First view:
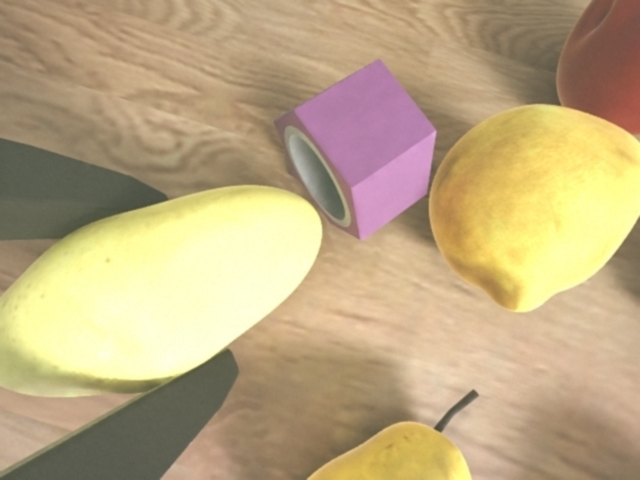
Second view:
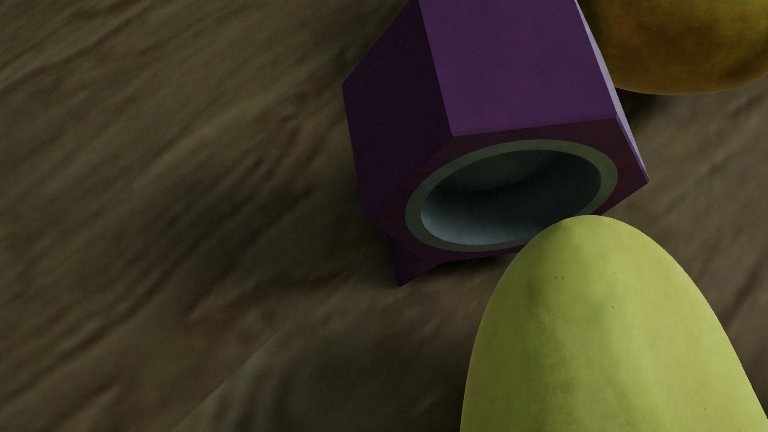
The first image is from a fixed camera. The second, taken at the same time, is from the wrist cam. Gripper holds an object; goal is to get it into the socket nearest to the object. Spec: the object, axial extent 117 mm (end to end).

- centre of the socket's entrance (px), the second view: (510, 200)
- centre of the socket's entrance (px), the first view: (316, 180)
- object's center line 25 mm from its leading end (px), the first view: (256, 244)
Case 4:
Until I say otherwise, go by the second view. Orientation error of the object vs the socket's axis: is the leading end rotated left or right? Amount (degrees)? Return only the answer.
12° right
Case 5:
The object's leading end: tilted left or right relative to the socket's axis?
right
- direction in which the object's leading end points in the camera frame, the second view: [0.03, -0.92, 0.40]
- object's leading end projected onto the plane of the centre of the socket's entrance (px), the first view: (336, 203)
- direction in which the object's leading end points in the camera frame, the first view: [0.90, -0.42, 0.04]
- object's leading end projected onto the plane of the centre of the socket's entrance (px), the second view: (573, 184)
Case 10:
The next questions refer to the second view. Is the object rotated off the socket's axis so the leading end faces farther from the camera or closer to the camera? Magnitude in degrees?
2° closer
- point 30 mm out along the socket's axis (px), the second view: (549, 342)
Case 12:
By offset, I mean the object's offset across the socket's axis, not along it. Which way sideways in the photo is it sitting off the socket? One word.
right
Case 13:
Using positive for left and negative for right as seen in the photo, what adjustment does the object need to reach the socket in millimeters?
+12.7 mm
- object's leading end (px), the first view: (318, 215)
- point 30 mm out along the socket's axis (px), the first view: (250, 223)
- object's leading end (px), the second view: (585, 220)
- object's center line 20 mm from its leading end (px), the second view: (594, 321)
